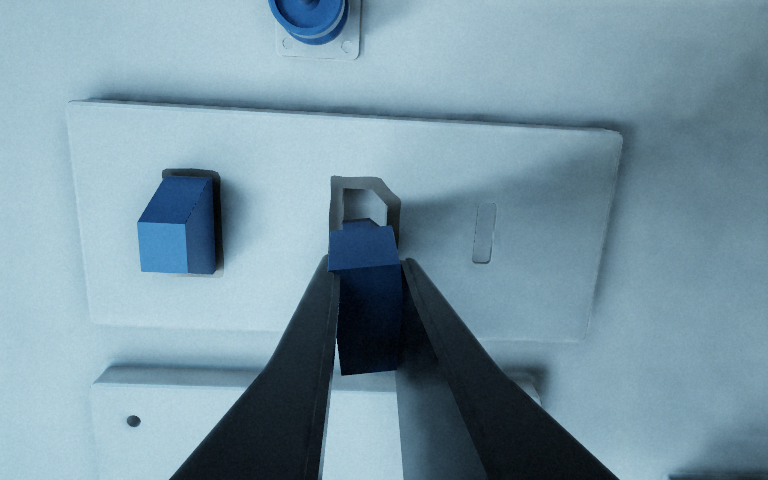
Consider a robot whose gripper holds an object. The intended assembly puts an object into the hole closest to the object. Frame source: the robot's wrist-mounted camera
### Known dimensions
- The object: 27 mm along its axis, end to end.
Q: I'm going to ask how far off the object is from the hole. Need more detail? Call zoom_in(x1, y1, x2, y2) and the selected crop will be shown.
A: zoom_in(230, 130, 450, 350)
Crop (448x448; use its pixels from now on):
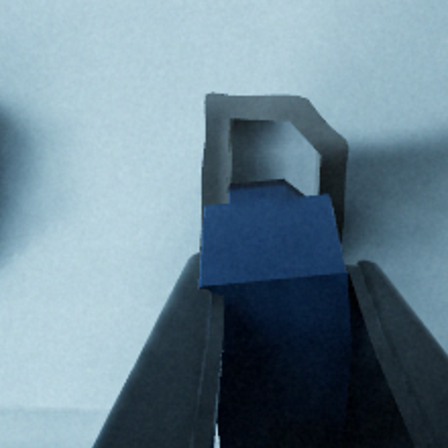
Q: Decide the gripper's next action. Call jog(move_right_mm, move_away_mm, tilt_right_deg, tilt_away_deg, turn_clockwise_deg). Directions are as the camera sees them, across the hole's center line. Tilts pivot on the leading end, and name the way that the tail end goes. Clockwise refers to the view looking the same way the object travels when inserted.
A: jog(-0.2, -4.2, -2, -7, 0)
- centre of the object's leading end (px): (273, 252)
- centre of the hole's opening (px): (272, 204)
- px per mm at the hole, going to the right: 9.2
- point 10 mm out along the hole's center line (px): (271, 231)
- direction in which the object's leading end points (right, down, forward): [-0.07, -0.41, 0.91]
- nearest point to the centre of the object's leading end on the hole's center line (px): (272, 214)
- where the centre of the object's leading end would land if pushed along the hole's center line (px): (273, 241)
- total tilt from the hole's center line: 7.6°
